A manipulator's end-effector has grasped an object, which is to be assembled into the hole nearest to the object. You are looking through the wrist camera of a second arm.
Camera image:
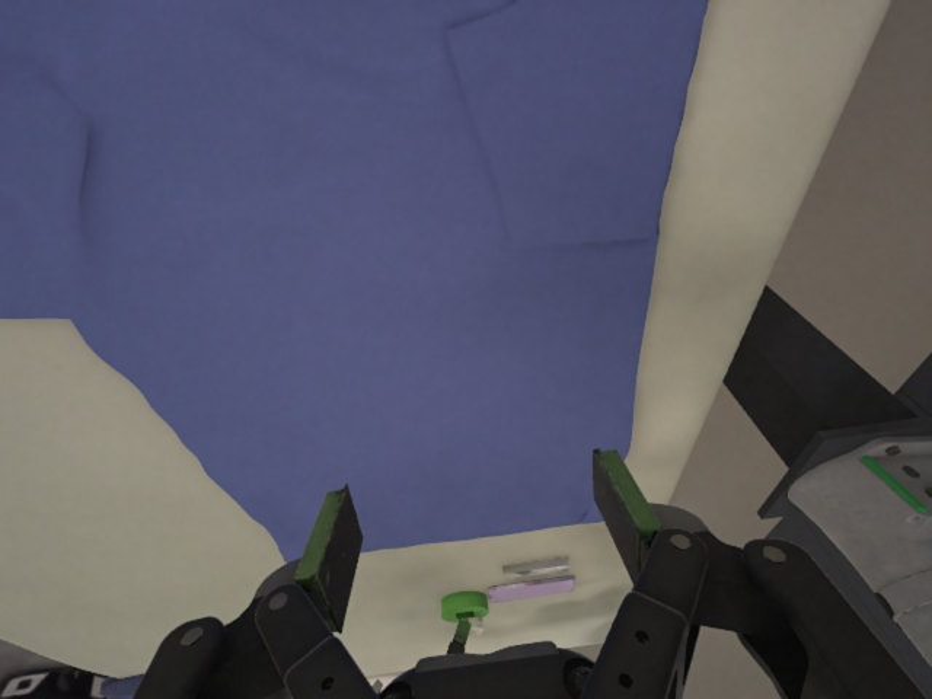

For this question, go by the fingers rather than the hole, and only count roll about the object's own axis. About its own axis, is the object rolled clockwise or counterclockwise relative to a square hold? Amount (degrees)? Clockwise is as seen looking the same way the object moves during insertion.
Unclear from this view: somewhere between 32° clockwise and 9° counterclockwise. A closer look or another angle would help.
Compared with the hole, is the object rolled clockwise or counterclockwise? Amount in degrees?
Hard to tell from this view: probably between 39° clockwise and 2° counterclockwise. I'd look again from closer, or from another side.
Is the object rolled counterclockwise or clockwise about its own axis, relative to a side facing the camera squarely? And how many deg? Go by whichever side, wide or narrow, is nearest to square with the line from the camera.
Can't tell exactly from this view: somewhere between 37° clockwise and 5° counterclockwise. I'd look again from closer, or from another side.
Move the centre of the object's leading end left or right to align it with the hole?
Left
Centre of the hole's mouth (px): [465, 615]
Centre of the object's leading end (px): [472, 620]
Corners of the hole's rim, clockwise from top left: [455, 613], [473, 610], [474, 616], [456, 619]
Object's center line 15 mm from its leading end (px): [473, 629]
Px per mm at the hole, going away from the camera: 0.2
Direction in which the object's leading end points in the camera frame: [-0.11, -0.66, 0.74]
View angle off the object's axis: 75°
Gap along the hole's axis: 8.0 mm
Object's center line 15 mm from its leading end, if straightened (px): [473, 629]
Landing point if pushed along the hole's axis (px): [472, 615]
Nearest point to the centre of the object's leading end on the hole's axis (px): [465, 619]
